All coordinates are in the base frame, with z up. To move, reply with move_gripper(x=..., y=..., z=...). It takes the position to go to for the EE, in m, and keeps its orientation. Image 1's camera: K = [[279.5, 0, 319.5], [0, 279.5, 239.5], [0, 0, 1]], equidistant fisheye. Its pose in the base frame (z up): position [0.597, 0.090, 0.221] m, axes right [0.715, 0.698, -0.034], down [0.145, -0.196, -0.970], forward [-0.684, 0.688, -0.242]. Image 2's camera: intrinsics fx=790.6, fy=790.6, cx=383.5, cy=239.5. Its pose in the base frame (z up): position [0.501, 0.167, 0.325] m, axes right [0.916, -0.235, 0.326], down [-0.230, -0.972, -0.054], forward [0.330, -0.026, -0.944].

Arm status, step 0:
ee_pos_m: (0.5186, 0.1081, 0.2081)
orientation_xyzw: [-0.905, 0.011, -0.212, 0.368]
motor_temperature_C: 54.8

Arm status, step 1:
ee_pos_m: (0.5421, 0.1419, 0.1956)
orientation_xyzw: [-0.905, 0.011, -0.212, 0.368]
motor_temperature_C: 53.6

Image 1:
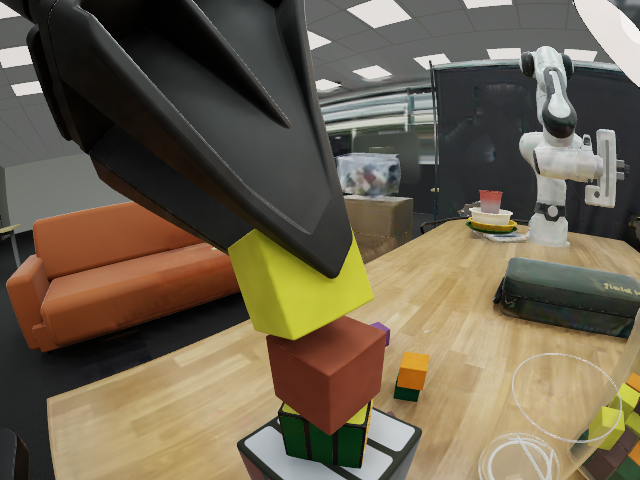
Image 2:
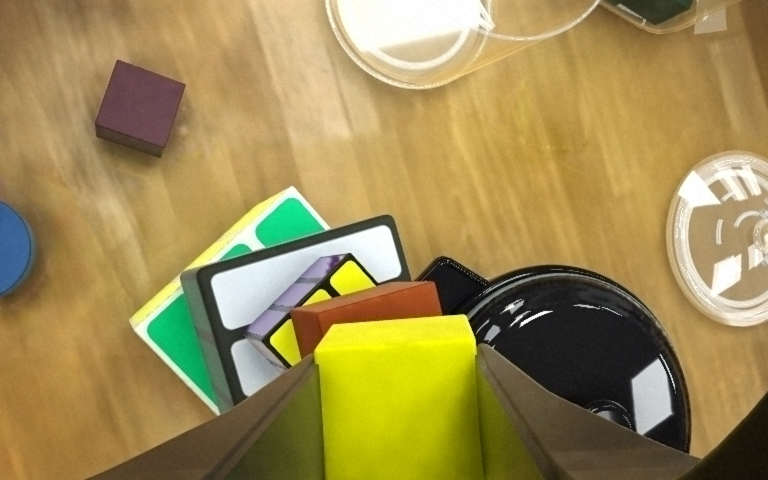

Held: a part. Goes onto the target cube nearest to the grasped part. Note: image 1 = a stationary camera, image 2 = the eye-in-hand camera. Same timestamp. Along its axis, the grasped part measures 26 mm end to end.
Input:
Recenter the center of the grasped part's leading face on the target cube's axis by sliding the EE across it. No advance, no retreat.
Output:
move_gripper(x=0.5435, y=0.1461, z=0.1956)
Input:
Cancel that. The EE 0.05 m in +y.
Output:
move_gripper(x=0.5421, y=0.1919, z=0.1956)
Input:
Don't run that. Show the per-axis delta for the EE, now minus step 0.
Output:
(0.0235, 0.0338, -0.0125)
